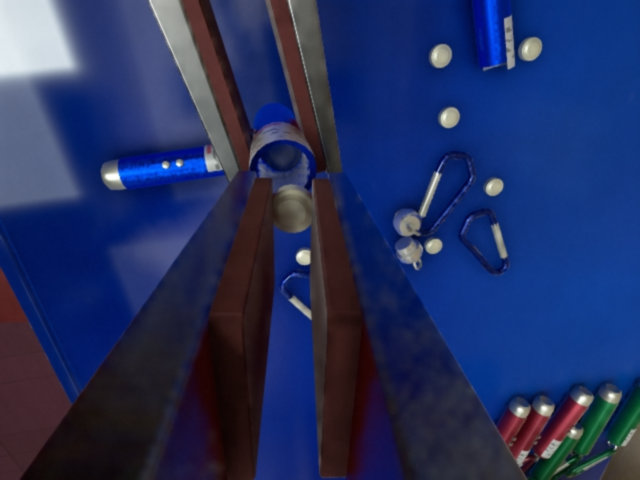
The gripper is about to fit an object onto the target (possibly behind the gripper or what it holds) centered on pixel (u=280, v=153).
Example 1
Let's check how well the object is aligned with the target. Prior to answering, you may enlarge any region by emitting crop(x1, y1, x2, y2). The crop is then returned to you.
crop(220, 120, 370, 270)
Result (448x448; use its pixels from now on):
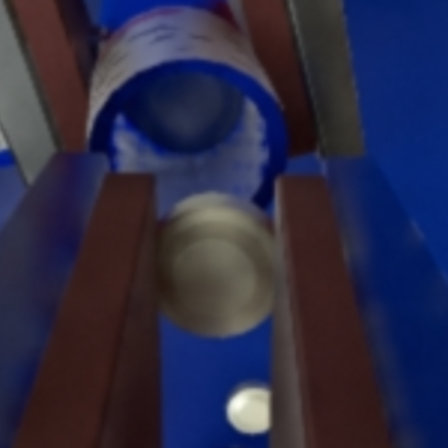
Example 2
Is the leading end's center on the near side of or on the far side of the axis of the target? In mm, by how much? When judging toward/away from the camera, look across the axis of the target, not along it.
far side, 6 mm
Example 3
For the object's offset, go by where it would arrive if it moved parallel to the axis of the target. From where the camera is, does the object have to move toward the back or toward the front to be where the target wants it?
front
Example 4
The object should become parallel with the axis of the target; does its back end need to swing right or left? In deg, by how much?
right, 4 degrees
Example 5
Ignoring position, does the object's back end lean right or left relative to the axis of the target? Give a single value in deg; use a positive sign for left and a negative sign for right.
4
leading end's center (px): (216, 257)
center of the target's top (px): (179, 100)
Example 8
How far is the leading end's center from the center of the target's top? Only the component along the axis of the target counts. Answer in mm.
Hard to tell from nearly end-on: probably 11 to 22 mm. A look from the side would help.
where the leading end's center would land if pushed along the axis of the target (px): (204, 177)
